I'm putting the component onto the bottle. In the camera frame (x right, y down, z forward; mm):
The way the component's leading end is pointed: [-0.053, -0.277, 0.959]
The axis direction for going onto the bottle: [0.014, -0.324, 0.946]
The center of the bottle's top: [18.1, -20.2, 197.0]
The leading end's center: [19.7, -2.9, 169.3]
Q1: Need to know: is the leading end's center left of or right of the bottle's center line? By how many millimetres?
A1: right, 2 mm

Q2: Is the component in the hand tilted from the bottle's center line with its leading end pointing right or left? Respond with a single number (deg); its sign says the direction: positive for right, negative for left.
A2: -3.8

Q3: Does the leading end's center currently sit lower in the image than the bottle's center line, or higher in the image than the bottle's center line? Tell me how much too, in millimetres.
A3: lower, 7 mm

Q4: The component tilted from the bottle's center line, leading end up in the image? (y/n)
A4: no
